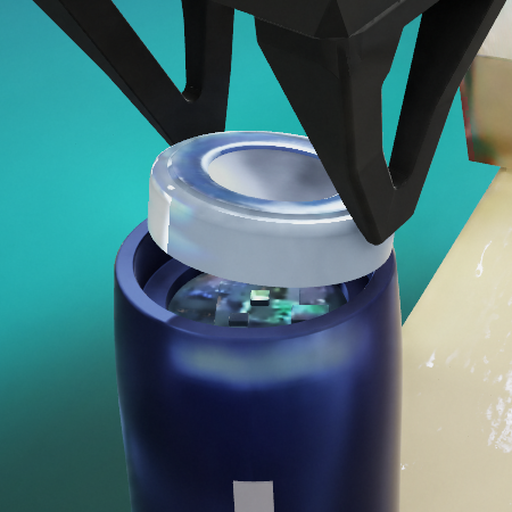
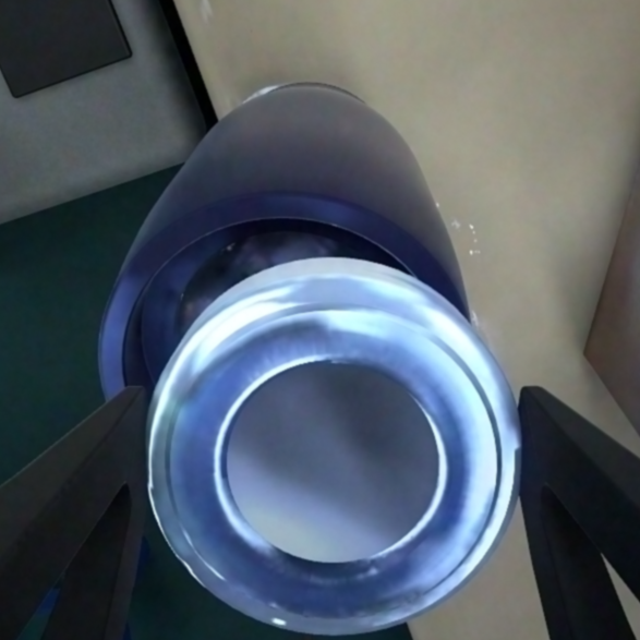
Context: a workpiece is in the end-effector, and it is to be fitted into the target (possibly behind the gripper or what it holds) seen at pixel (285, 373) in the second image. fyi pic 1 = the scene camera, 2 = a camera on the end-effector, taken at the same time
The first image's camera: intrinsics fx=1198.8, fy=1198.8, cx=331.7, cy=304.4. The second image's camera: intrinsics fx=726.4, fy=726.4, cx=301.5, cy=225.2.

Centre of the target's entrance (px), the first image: [255, 255]
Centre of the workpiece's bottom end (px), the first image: [271, 229]
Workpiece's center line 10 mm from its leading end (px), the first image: [275, 191]
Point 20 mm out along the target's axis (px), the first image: [252, 187]
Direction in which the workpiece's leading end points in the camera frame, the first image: [-0.12, 0.87, 0.47]
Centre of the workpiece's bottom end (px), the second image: [330, 426]
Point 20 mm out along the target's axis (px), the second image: [278, 435]
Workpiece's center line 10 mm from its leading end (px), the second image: [331, 452]
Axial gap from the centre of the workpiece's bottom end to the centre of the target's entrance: 1.27 cm
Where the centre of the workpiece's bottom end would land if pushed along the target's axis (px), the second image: [330, 388]
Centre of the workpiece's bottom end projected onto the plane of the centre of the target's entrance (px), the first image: [272, 272]
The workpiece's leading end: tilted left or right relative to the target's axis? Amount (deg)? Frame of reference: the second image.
0°
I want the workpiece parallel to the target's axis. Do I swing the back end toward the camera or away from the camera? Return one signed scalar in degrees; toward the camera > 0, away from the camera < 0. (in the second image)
-10
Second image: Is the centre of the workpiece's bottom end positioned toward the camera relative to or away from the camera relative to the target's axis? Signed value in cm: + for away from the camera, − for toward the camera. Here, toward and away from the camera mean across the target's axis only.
0.25
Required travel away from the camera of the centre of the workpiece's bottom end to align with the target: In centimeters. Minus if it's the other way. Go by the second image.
-0.25
